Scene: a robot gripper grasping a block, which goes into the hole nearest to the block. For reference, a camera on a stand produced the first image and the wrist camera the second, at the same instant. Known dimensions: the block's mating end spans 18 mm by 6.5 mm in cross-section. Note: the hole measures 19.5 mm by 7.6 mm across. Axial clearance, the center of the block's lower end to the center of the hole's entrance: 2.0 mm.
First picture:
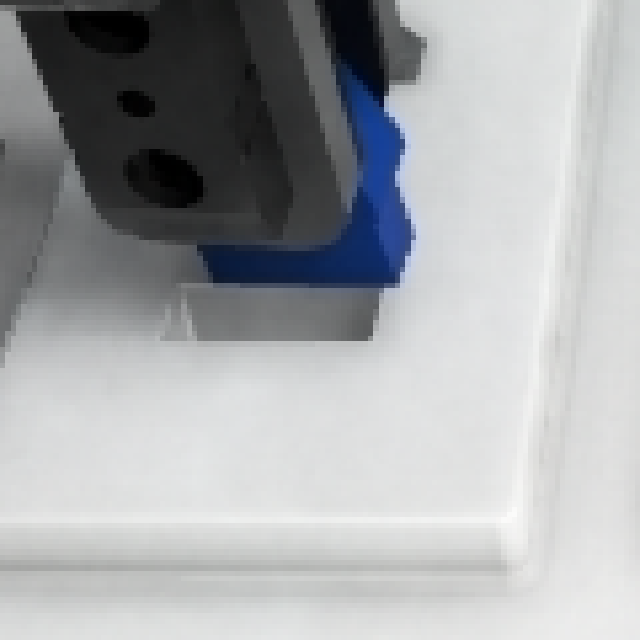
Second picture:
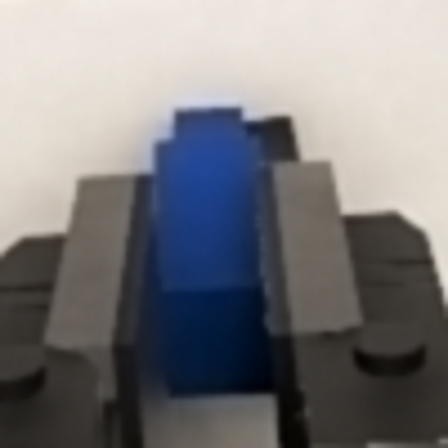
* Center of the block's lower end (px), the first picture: (314, 259)
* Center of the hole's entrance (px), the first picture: (271, 311)
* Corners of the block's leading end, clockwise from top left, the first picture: (233, 233), (415, 234), (398, 286), (213, 285)
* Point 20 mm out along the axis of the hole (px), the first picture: (224, 140)
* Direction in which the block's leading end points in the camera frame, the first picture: [0.20, 0.61, 0.77]
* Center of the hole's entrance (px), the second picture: (270, 221)
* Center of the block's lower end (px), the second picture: (214, 198)
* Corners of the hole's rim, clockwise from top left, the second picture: (212, 127), (291, 115), (328, 315), (249, 325)
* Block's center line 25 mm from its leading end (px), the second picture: (216, 336)
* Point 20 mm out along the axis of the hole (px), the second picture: (262, 310)
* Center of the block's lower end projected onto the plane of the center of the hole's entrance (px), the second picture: (215, 191)
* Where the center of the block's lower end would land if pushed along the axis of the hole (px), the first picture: (318, 275)
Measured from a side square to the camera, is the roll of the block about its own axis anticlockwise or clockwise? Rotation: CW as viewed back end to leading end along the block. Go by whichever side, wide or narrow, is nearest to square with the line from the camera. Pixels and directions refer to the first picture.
Clockwise
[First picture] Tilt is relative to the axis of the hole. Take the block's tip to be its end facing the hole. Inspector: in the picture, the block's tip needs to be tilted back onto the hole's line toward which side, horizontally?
Left
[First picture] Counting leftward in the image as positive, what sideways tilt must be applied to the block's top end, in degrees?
-6°
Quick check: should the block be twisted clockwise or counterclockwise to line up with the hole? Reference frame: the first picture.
counterclockwise
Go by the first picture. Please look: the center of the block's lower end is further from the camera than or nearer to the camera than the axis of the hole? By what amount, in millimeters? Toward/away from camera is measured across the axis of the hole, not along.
Further, 3.2 mm
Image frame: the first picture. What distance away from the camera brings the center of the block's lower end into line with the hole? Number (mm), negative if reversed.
-3.2
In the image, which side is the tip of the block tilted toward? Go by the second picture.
Left
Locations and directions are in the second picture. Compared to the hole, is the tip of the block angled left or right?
Left.
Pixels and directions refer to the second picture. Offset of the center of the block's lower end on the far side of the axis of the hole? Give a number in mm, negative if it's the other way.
-2.1
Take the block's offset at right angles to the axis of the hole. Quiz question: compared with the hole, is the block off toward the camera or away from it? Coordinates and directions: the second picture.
Toward it
